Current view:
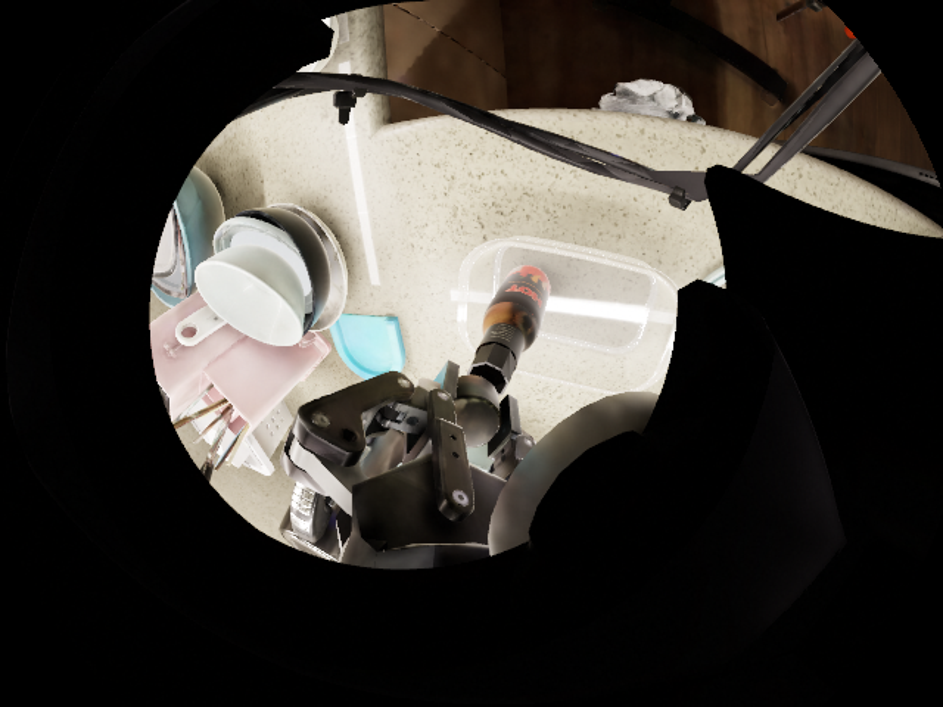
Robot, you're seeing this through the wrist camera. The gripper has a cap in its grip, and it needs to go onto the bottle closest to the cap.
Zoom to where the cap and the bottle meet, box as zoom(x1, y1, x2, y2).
zoom(390, 300, 540, 450)
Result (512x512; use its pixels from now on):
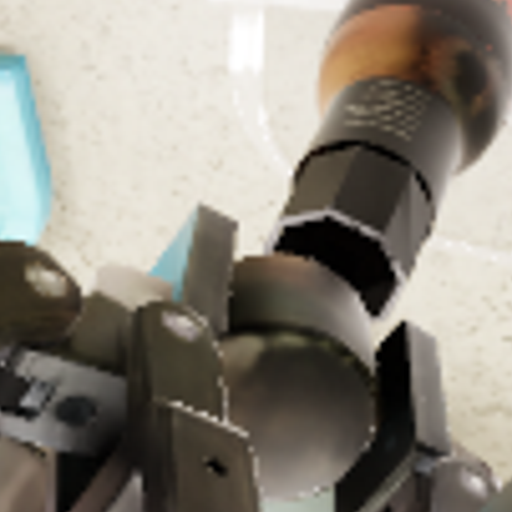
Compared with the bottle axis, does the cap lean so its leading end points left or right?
Left
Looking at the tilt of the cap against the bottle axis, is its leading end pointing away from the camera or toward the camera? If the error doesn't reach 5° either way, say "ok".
Away
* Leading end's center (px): (271, 340)
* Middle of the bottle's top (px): (331, 272)
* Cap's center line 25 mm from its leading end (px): (271, 421)
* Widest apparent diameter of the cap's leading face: 198 px
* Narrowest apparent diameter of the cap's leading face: 169 px
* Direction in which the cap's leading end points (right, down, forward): [0.00, -0.38, 0.93]
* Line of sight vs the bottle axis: 42°
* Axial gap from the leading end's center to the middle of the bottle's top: 21.5 mm
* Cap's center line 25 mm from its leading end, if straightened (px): (220, 443)
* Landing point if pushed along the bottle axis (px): (308, 265)
